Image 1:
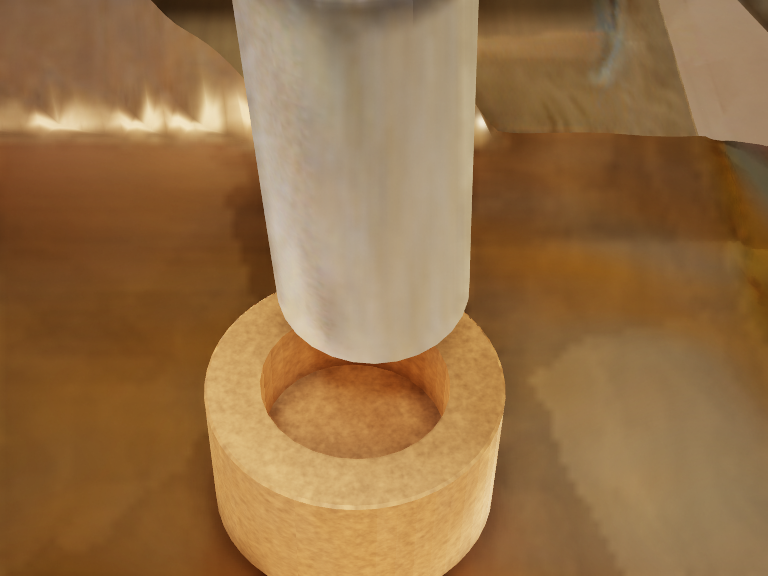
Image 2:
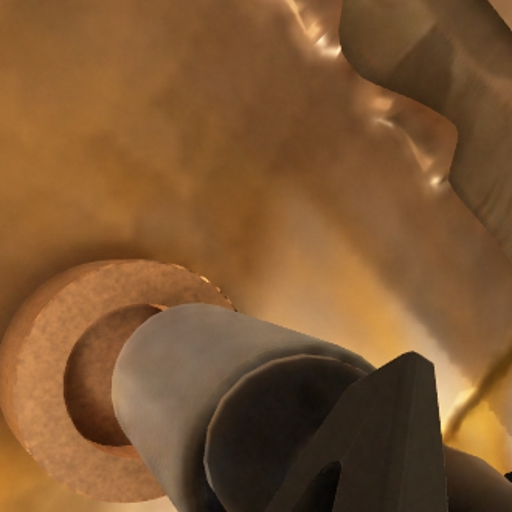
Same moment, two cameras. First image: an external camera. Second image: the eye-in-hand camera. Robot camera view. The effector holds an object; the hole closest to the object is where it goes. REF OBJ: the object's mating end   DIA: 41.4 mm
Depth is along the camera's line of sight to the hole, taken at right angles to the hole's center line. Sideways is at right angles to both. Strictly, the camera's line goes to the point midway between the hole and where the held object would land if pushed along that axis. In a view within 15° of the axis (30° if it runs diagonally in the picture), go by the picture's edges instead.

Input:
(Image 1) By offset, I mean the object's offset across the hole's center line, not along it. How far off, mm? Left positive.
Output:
-3.6 mm
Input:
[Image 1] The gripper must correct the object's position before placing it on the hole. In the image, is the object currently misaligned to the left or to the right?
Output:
To the right
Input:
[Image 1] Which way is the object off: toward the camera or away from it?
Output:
Away from the camera, 6.1 mm.
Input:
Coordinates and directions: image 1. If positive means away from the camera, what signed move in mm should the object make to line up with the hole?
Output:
-6.1 mm
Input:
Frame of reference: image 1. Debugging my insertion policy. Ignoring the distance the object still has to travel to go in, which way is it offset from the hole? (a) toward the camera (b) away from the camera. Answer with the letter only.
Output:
b
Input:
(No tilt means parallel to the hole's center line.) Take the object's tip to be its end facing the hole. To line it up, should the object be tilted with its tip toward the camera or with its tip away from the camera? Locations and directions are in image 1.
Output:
Tilt it 6° with its tip toward the camera.
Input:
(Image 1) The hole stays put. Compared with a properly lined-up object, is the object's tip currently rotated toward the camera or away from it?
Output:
The tip is rotated 6° away from the camera.
